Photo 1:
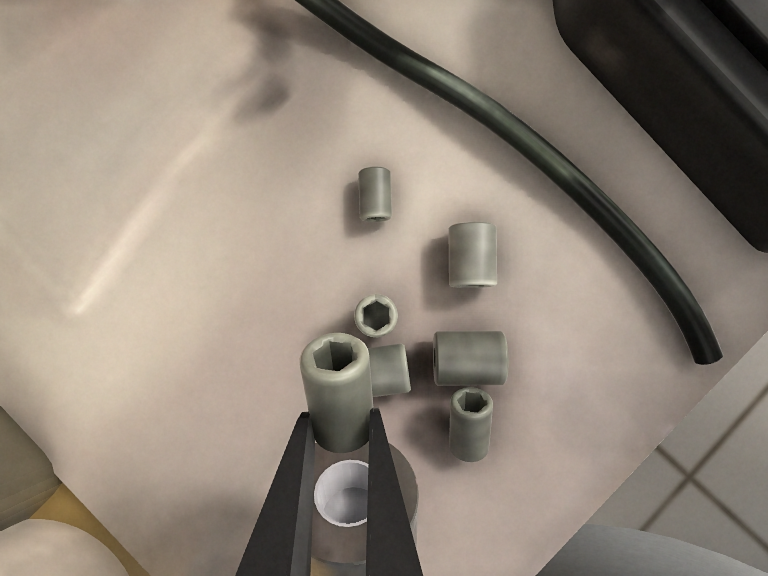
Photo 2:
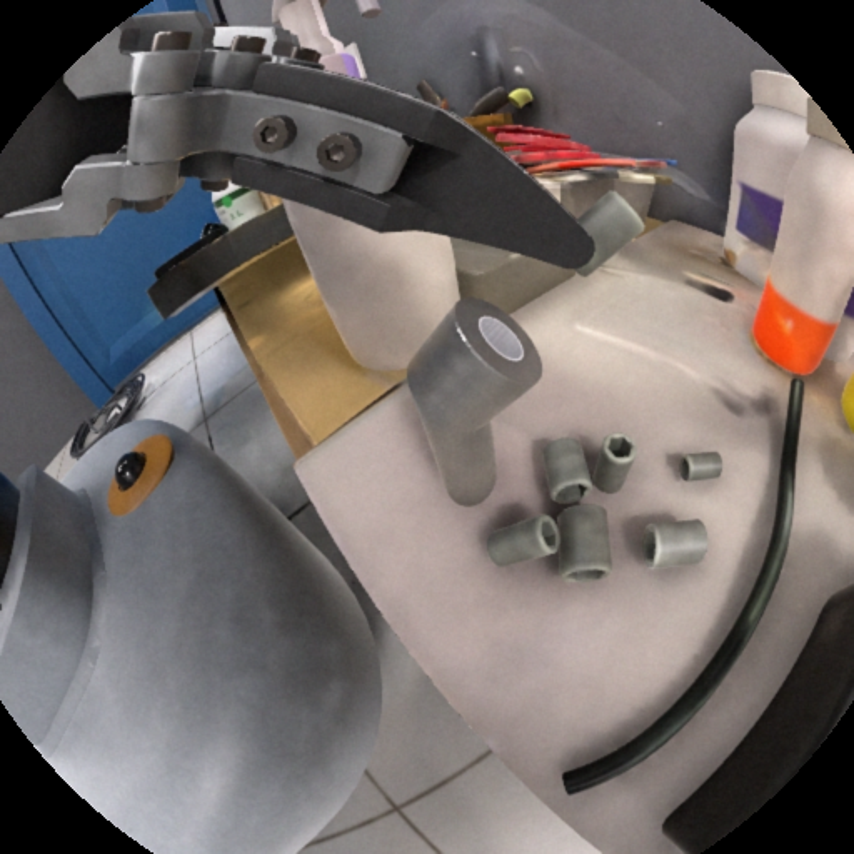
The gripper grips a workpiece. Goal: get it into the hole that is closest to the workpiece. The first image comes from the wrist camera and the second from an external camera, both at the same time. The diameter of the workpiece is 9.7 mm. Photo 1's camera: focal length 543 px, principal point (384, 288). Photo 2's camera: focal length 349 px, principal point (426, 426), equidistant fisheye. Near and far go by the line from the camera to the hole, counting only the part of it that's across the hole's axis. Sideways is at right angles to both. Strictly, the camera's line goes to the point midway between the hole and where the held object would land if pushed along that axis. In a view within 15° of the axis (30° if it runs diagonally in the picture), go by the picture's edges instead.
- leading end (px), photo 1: (344, 429)
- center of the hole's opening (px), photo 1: (349, 491)
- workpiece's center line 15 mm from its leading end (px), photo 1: (334, 361)
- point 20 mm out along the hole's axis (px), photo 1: (341, 432)
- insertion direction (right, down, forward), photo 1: [0.02, 0.74, 0.67]
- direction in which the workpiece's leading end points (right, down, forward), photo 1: [0.04, 0.80, 0.60]
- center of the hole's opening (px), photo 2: (501, 337)
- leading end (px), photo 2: (568, 260)
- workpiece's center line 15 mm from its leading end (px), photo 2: (623, 213)
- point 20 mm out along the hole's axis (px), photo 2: (561, 278)
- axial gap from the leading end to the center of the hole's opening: 24.2 mm
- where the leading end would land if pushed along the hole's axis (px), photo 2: (494, 335)
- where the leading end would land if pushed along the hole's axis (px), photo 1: (353, 502)
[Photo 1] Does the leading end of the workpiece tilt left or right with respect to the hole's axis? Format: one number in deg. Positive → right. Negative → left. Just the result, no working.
+0.3
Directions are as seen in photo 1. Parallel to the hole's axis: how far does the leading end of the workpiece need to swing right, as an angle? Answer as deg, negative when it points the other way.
-0.3
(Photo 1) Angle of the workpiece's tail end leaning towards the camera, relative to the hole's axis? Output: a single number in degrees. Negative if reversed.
-5.3
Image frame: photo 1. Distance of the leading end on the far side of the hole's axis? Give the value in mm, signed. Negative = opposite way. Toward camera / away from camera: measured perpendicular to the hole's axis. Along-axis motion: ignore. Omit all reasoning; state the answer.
-2.3
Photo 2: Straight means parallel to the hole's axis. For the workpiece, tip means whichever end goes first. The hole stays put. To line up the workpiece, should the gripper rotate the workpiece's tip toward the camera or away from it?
Rotate the tip 3.2° away from the camera.
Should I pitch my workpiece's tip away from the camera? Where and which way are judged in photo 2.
Yes.
